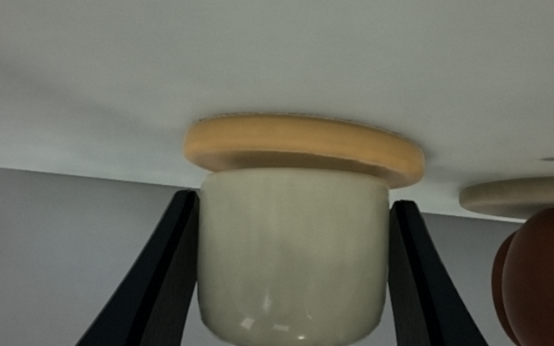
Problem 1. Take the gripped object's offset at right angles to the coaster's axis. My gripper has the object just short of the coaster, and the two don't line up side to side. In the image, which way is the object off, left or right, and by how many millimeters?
Left, 1.6 mm
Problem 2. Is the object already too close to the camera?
Yes
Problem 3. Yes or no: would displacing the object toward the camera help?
No
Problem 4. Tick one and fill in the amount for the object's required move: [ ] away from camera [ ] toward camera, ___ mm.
Away from camera, 3.2 mm
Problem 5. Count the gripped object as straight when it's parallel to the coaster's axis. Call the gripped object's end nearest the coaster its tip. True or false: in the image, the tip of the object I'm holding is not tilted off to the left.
False
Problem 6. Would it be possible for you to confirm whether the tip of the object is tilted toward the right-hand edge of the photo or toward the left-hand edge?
It is tilted toward the left-hand edge.
